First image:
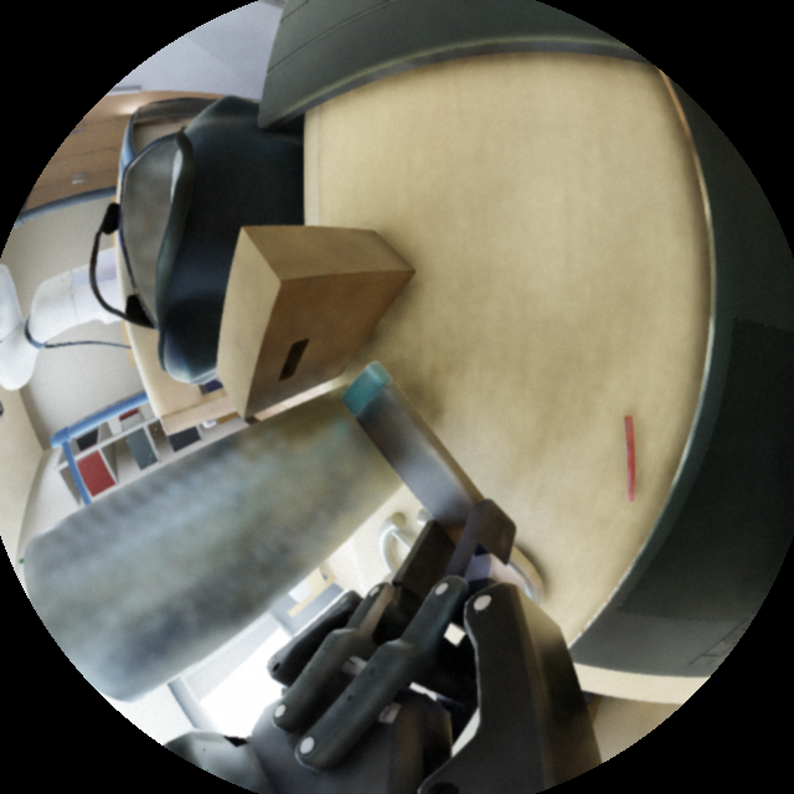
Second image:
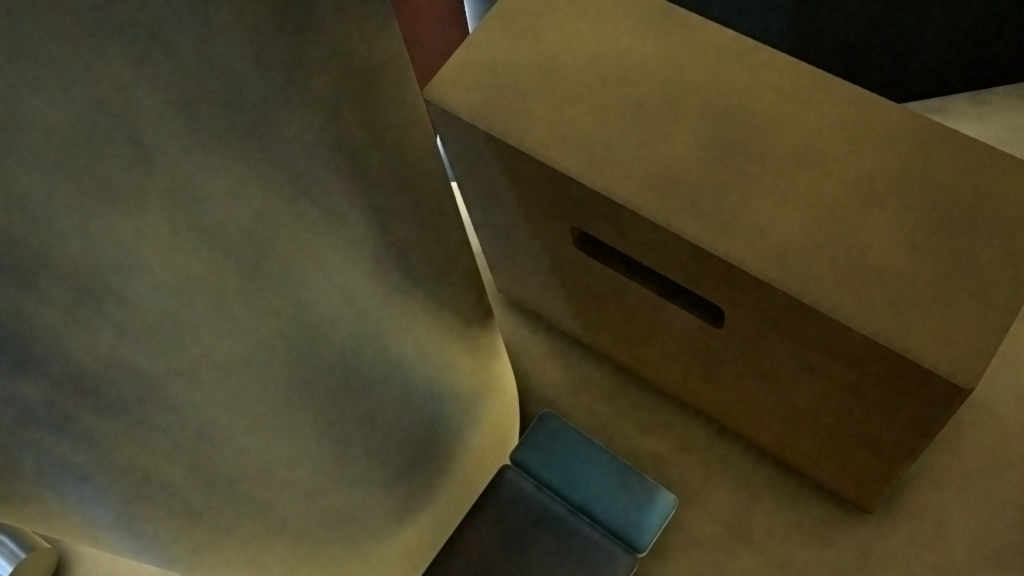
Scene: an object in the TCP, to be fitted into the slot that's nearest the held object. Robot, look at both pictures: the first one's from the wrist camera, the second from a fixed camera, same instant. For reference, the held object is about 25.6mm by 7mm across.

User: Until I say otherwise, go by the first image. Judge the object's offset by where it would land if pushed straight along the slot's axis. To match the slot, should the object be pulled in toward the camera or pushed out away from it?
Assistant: Pulled in

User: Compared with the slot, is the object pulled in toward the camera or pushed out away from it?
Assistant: Pushed out

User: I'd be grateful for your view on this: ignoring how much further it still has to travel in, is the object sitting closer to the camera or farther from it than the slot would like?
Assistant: farther

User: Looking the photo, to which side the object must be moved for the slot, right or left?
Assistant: Left

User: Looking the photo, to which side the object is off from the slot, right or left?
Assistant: Right

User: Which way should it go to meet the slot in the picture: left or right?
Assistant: Left
